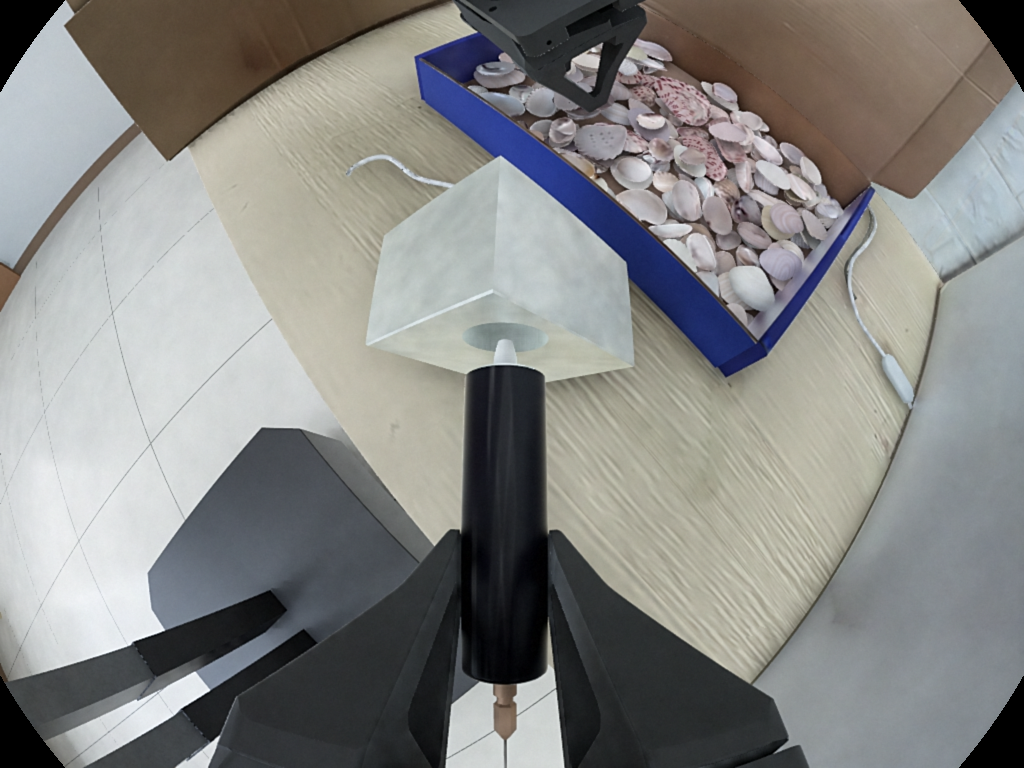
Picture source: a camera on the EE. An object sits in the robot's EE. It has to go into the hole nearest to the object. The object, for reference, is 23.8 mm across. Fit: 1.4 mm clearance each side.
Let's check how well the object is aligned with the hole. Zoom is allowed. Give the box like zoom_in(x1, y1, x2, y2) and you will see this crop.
zoom_in(290, 230, 730, 670)
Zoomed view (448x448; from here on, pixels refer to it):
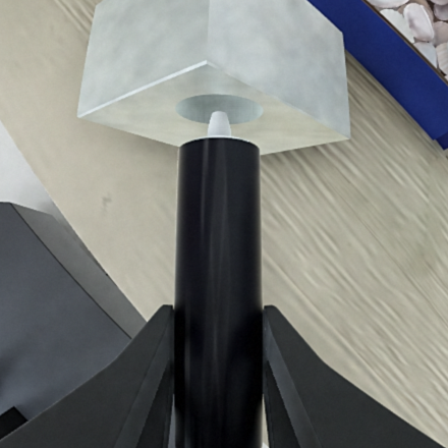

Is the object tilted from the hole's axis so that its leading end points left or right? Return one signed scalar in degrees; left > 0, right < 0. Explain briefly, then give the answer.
Leading end at [219, 114]
50 mm back along its center line: [218, 284]
If it were straight, that would be at [213, 284]
The difference has a component of 4.7 px right
At about 3.64 px/mm, that's 4.7 / 3.64 = 1.3 mm
Its rear end leans asin(1.3 / 50) = 1° that way, so its leading end points left
Final answer: 1

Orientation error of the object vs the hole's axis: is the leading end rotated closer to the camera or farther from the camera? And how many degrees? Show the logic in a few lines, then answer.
If it were straight, the object would be seen about 70° from end-on
It's seen about 66° from end-on
Its rear end leans 70 - 66 = 4° closer to the camera, so its leading end points farther from the camera
Final answer: Farther, 4°
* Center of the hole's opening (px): [219, 110]
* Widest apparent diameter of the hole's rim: 88 px
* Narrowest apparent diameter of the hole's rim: 31 px
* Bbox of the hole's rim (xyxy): [175, 94, 263, 124]
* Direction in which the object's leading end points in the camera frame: [0.00, -0.95, 0.32]
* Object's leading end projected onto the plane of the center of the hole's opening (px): [219, 110]
